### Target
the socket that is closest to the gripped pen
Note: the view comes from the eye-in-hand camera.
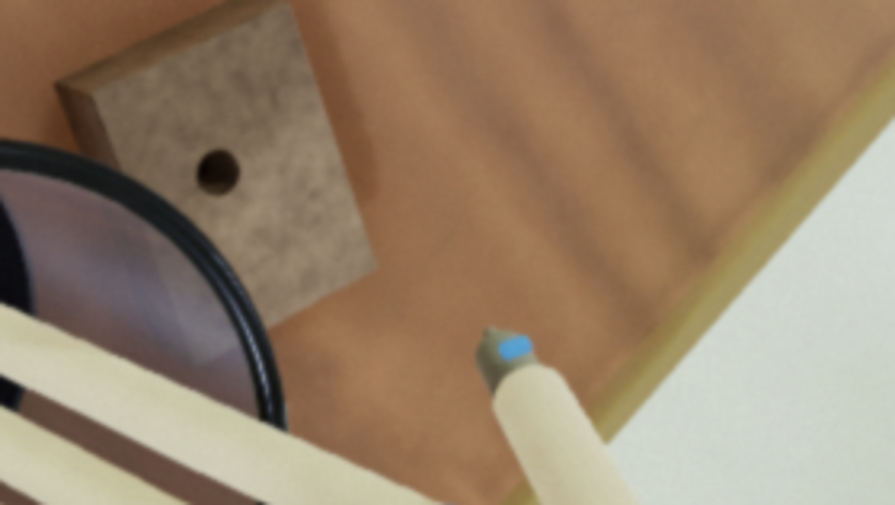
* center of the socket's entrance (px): [218, 173]
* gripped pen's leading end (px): [488, 331]
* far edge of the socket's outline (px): [238, 180]
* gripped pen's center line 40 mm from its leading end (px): [576, 487]
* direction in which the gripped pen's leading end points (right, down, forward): [-0.13, -0.32, 0.94]
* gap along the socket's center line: 91.2 mm
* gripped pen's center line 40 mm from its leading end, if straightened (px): [702, 418]
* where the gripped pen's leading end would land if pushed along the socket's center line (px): [184, 207]

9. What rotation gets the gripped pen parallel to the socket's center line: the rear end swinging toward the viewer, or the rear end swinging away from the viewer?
away

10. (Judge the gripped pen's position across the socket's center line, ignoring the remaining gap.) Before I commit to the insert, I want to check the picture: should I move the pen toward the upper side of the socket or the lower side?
Move it toward the upper side in the picture.

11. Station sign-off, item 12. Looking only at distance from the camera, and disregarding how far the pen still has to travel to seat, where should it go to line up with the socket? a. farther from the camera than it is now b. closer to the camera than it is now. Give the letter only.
a

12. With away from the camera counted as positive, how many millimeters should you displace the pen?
3.7 mm

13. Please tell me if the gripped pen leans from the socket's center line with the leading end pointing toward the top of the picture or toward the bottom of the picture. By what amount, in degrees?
up, 17 degrees

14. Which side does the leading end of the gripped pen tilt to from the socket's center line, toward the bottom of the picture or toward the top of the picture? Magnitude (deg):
up, 17 degrees
